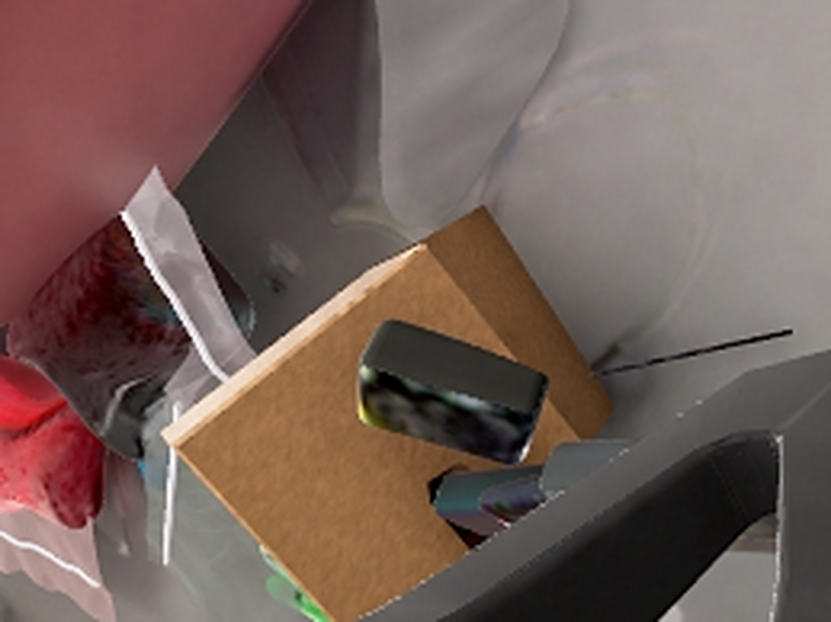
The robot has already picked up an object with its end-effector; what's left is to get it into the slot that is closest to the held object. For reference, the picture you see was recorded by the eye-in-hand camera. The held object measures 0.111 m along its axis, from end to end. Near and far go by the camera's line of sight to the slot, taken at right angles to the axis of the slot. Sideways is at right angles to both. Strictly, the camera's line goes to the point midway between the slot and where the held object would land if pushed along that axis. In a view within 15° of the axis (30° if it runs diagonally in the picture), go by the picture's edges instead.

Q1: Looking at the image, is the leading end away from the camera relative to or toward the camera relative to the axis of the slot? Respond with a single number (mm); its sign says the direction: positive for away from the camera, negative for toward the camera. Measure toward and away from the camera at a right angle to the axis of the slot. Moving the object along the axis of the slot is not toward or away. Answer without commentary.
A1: -0.5

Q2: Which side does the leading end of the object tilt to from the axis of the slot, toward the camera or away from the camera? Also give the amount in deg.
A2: toward, 6°

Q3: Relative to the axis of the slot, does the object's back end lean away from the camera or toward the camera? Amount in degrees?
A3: away, 6°

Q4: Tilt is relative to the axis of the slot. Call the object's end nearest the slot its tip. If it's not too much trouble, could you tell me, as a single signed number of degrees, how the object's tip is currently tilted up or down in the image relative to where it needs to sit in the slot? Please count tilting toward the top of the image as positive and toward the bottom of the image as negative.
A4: -9°

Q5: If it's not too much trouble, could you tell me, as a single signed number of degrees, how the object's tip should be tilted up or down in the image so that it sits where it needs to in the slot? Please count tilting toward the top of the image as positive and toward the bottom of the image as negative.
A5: +9°

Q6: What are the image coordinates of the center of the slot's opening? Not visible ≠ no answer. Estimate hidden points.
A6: (473, 512)

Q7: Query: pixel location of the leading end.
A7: (475, 509)

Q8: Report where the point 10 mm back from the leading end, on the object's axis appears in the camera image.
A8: (515, 508)

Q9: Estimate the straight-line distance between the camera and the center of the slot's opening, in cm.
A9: 12.1 cm

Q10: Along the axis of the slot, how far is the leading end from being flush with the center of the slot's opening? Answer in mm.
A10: 1.5 mm

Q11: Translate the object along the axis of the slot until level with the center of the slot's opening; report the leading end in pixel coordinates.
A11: (471, 507)

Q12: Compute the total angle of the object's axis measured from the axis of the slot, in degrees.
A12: 11°
